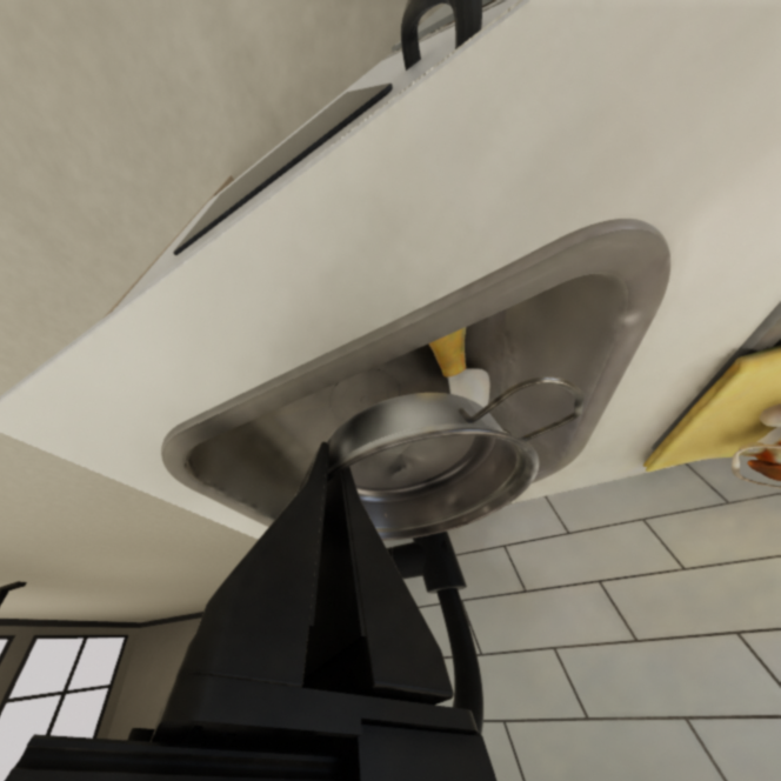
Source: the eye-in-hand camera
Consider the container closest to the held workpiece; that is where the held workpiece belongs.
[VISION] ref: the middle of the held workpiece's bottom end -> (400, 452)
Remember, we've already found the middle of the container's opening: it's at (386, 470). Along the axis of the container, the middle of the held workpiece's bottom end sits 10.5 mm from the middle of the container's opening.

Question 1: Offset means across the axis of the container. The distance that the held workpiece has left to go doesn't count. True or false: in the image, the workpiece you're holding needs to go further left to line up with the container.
True
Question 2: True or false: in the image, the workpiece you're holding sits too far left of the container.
False
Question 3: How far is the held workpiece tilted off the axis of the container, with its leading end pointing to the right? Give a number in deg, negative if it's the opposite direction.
0
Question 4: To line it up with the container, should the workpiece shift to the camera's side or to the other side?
the other side
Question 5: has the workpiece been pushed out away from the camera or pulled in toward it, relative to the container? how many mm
pulled in toward the camera, 32.7 mm
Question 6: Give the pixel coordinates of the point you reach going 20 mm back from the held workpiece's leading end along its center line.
(410, 484)
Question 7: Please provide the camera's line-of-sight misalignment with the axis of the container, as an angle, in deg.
59
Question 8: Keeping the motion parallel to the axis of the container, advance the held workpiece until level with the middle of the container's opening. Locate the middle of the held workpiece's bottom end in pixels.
(396, 437)
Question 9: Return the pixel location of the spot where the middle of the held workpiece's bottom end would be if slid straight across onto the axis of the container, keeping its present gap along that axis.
(390, 484)
